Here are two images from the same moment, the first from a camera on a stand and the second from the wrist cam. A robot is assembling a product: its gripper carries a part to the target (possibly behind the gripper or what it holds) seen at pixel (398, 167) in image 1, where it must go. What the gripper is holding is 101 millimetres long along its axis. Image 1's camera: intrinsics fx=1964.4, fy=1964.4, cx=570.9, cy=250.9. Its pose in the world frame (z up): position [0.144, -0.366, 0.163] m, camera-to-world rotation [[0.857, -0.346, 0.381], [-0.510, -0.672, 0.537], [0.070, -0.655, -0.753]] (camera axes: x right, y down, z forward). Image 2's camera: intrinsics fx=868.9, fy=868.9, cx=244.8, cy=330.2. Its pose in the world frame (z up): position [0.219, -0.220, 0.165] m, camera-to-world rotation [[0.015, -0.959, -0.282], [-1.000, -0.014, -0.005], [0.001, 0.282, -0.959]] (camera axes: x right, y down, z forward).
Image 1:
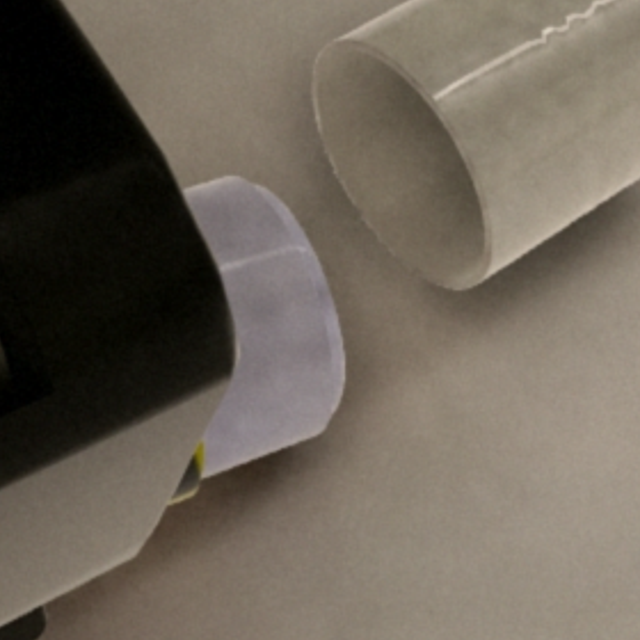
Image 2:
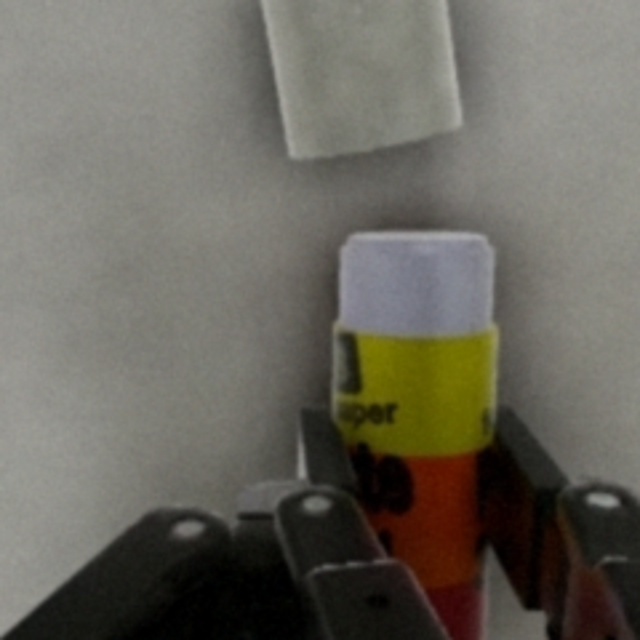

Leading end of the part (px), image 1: [288, 300]
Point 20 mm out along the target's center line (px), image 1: [241, 261]
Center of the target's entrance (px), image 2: [374, 139]
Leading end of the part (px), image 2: [416, 235]
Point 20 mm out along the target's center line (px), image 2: [392, 253]
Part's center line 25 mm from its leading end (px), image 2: [413, 372]
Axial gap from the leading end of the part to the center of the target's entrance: 0.0182 m
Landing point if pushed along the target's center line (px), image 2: [401, 132]
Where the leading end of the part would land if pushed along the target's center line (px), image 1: [429, 213]
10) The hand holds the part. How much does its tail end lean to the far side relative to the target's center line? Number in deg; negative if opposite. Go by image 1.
+1.3
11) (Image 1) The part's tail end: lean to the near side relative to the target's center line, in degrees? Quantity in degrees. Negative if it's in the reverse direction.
-1.3
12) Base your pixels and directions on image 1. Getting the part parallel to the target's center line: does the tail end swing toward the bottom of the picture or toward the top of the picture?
Down
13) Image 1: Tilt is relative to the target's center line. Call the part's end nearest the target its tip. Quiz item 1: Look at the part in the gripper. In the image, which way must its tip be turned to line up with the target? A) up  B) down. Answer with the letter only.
A
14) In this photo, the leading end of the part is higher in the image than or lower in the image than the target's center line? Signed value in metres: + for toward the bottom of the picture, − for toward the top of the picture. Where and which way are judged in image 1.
+0.0057
